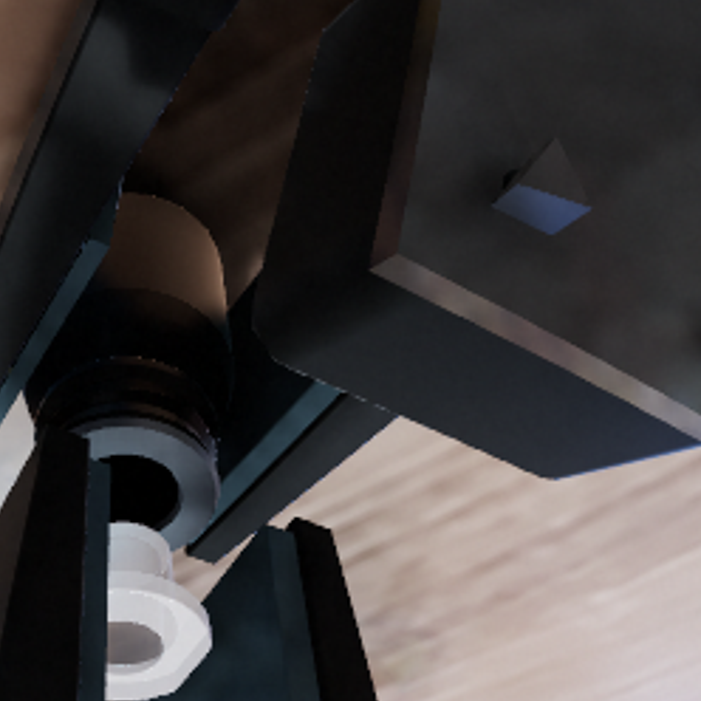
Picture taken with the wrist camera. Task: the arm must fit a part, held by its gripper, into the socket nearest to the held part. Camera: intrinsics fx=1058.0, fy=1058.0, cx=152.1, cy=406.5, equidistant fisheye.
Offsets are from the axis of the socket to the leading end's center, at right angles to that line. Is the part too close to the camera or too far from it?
Too far
